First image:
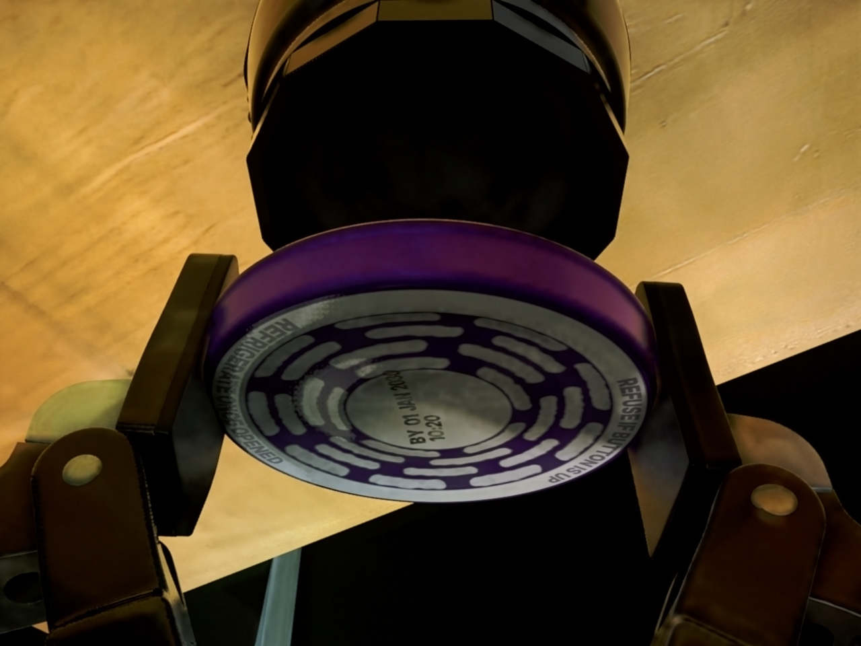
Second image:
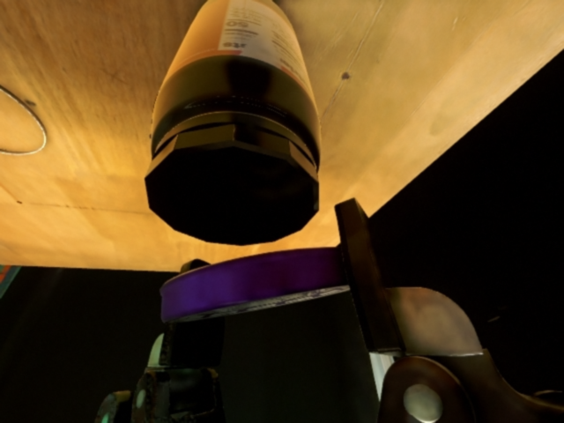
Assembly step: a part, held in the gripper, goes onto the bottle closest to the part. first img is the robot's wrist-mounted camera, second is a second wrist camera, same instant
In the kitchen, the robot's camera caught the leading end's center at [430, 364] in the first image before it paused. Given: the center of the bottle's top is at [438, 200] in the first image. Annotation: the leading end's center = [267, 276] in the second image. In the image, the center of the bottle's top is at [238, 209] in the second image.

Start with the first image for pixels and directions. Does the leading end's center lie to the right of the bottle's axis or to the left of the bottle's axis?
Left
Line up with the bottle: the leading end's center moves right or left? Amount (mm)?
1.1 mm right
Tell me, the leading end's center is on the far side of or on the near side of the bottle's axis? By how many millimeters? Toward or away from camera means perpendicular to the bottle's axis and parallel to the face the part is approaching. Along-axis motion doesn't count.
15.8 mm to the far side
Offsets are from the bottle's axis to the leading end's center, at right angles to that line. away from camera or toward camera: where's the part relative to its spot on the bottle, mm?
away from camera, 15.8 mm
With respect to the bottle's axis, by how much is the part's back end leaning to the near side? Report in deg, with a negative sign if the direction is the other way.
-11
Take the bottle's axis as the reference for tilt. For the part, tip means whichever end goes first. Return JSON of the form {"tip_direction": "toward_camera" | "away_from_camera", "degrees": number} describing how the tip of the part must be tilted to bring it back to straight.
{"tip_direction": "away_from_camera", "degrees": 11}
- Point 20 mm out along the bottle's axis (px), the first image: [437, 284]
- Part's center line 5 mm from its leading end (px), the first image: [429, 393]
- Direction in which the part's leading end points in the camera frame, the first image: [0.02, -0.82, 0.57]
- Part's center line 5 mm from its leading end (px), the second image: [269, 291]
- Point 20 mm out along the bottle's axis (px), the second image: [236, 262]
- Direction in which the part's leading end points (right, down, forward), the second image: [-0.18, -0.89, 0.42]
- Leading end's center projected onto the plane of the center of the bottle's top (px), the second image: [265, 226]
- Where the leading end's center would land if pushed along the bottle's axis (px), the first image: [431, 276]
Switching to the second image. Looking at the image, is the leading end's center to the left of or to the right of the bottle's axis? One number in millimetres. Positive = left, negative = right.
-10.1
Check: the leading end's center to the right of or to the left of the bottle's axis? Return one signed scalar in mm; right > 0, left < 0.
10.1
